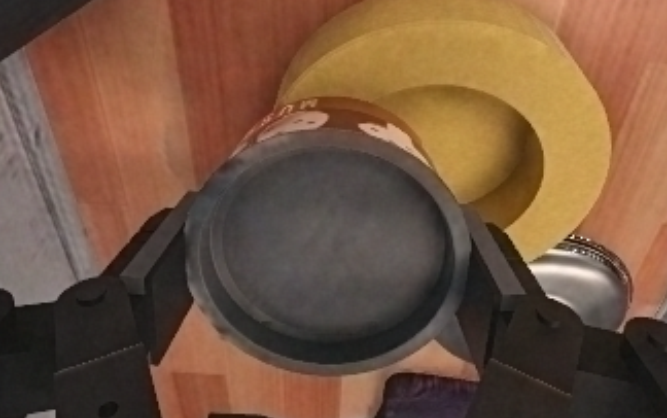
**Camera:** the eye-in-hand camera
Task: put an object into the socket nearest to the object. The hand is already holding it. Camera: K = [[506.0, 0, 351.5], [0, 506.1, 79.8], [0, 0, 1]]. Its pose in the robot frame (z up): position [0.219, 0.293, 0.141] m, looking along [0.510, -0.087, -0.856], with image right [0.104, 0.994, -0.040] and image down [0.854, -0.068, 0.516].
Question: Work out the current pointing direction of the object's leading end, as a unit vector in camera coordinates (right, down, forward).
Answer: [0.02, -0.30, 0.95]

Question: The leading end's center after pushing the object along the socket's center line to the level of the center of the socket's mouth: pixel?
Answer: (334,174)

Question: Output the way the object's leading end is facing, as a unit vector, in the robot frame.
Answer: [0.23, -0.05, -0.97]

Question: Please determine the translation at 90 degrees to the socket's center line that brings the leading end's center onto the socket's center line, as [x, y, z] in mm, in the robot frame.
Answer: [3.2, 29.5, 0.0]

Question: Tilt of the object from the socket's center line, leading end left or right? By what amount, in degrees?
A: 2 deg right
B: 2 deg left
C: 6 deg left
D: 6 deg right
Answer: B

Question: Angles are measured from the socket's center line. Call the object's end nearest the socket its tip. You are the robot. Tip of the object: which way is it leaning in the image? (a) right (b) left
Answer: b

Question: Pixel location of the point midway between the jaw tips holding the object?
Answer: (330,224)

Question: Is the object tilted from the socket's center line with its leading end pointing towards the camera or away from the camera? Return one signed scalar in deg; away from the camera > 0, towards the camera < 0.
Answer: +14

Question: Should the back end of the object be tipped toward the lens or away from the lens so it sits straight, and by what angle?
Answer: Away from the lens, 14°

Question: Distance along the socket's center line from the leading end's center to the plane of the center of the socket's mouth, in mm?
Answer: 9.1 mm

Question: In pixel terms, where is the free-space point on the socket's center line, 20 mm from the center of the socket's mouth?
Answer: (439,227)

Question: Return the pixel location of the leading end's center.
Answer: (332,195)

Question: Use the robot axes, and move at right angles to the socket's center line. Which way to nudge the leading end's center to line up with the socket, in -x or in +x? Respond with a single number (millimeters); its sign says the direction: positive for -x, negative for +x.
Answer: -3.2

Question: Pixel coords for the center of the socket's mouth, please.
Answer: (432,177)

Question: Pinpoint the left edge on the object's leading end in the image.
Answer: (227,197)

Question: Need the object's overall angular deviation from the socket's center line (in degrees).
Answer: 14 deg
